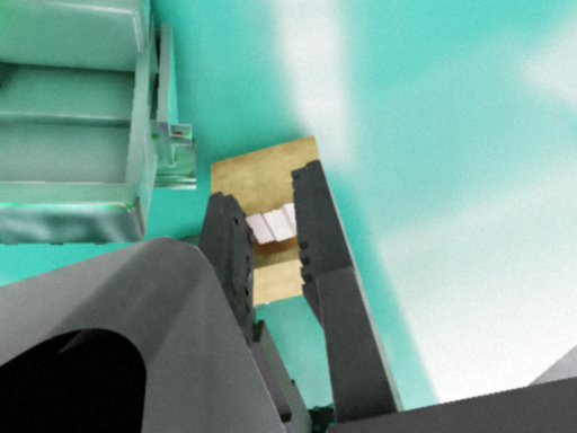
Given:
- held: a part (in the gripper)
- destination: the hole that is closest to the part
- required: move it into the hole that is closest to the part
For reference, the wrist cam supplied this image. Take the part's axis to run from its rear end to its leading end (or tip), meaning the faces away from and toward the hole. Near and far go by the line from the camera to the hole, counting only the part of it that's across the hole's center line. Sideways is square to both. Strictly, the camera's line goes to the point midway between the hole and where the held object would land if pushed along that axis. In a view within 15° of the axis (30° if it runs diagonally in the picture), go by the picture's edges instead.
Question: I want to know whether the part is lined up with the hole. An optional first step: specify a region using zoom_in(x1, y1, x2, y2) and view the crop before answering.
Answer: zoom_in(210, 140, 410, 340)
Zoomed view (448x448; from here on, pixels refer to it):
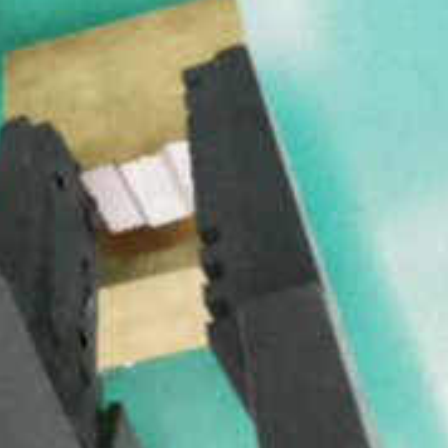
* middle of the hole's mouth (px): (151, 224)
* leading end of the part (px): (176, 210)
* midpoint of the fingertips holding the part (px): (145, 140)
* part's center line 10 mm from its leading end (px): (145, 150)
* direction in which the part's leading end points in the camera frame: [0.34, 0.70, 0.63]
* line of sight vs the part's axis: 48.9 degrees
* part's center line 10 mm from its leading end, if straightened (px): (153, 163)
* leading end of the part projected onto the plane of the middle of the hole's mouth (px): (200, 260)
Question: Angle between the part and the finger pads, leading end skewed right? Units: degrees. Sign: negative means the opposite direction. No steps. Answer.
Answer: 0.0
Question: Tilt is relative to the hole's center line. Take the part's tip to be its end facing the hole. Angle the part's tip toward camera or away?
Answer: away
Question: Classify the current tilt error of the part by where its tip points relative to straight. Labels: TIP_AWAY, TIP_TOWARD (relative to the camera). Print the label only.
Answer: TIP_TOWARD
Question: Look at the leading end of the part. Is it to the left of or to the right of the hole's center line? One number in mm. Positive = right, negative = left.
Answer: 3.6
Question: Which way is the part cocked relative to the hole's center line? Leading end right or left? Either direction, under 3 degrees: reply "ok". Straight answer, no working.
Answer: ok
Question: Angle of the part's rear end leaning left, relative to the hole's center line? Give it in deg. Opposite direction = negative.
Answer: 0.7
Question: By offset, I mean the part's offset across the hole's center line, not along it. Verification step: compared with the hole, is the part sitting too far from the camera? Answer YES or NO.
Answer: NO
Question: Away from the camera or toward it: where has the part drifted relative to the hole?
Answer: Toward it
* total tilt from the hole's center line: 13.6 degrees
